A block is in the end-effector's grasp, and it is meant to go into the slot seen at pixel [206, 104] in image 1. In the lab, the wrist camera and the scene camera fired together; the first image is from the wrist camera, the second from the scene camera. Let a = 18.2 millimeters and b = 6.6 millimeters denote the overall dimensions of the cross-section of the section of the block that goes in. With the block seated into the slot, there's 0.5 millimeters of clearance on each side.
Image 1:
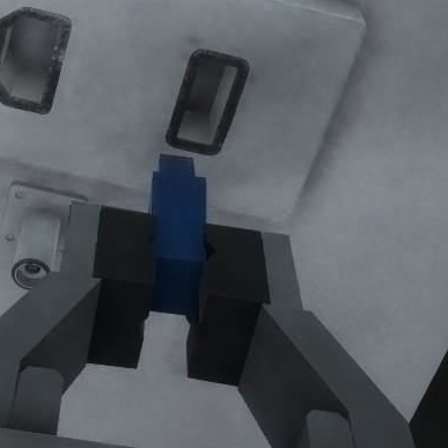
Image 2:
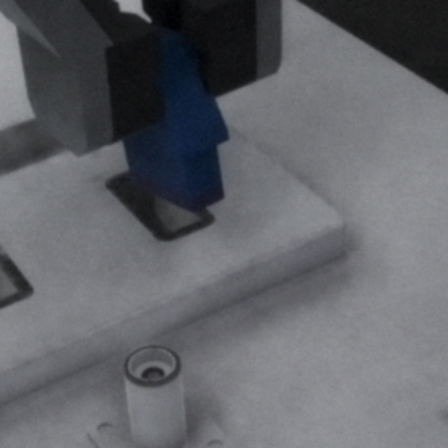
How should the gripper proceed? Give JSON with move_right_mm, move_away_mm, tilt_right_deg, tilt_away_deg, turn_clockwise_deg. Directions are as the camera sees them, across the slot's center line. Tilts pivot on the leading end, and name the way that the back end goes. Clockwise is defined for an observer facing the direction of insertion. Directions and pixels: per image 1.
{"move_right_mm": 7.4, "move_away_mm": -13.1, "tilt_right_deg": -2, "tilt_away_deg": 11, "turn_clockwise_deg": 7}

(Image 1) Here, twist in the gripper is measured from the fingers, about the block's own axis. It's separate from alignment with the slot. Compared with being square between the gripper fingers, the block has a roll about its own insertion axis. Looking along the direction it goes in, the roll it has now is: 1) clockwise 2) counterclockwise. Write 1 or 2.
2
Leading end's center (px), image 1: (170, 198)
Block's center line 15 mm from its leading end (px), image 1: (172, 244)
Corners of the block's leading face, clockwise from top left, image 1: (159, 153), (193, 157), (181, 242), (147, 238)
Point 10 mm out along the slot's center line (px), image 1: (208, 135)
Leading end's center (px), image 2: (177, 191)
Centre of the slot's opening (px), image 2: (158, 200)
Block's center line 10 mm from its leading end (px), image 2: (166, 136)
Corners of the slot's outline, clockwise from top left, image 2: (116, 182), (151, 169), (203, 218), (167, 233)
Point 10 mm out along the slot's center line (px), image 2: (154, 154)
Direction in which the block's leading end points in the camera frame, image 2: [0.18, 0.85, 0.50]
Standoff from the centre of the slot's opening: 12 mm
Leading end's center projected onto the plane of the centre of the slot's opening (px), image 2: (181, 247)
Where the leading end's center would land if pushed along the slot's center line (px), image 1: (171, 158)
